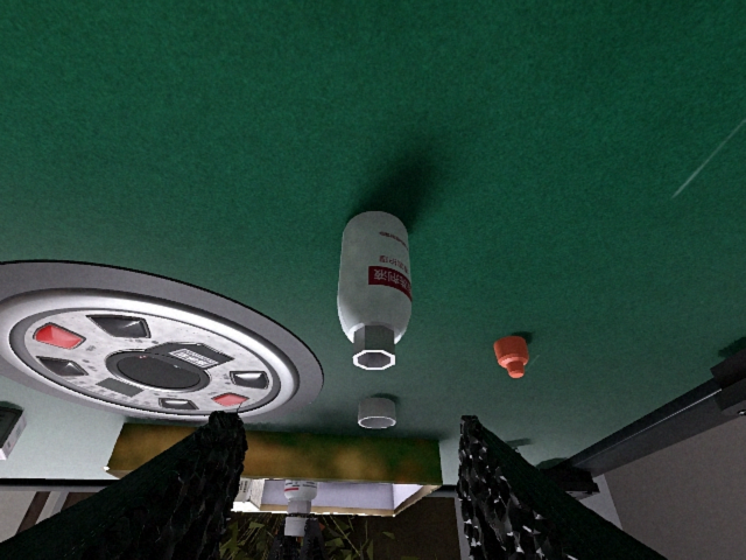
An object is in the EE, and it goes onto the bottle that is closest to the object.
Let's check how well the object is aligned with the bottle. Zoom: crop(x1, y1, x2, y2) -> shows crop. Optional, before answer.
crop(230, 440, 350, 560)
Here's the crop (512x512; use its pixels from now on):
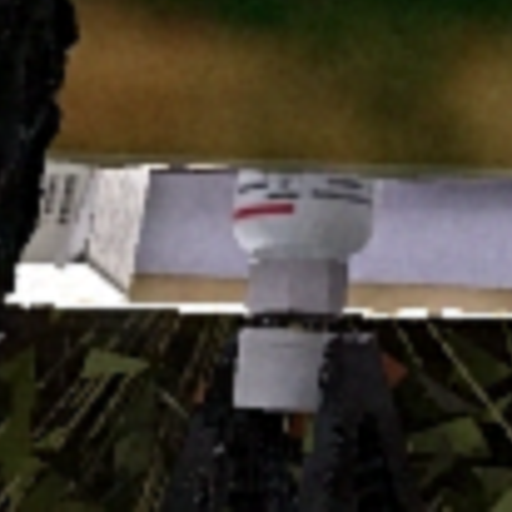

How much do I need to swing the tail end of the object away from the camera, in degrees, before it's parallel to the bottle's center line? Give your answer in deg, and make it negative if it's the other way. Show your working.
If it were straight, the object would be seen about 84° from end-on
It's seen about 89° from end-on
Its tail end leans 89 - 84 = 5° away from the camera, so its leading end points toward the camera
Answer: -5

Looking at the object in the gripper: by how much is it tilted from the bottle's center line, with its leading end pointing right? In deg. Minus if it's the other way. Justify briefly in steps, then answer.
Leading end at (303, 331)
10 mm back along its center line: (297, 381)
If it were straight, that would be at (298, 381)
The difference has a component of 0.9 px left
At about 4.23 px/mm, that's 0.9 / 4.23 = 0.2 mm
Its tail end leans asin(0.2 / 10) = 1° that way, so its leading end points right
Answer: 1

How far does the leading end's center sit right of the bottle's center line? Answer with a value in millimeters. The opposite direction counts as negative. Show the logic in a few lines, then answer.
Leading end at (303, 331), bottle at (294, 316)
Gap along the axis ≈ 3.2 mm
Pushed straight on, it lands at (305, 316)
Its miss has a component of 11.5 px right
Scale that way ≈ 4.14 px/mm
Offset = 11.5 / 4.14 = 2.8 mm
Answer: 2.8

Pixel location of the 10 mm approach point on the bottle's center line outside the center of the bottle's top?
(288, 365)

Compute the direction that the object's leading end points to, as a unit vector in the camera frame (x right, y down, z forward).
[0.04, -0.83, 0.55]

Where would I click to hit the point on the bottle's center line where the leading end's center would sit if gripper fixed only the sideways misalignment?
(292, 332)
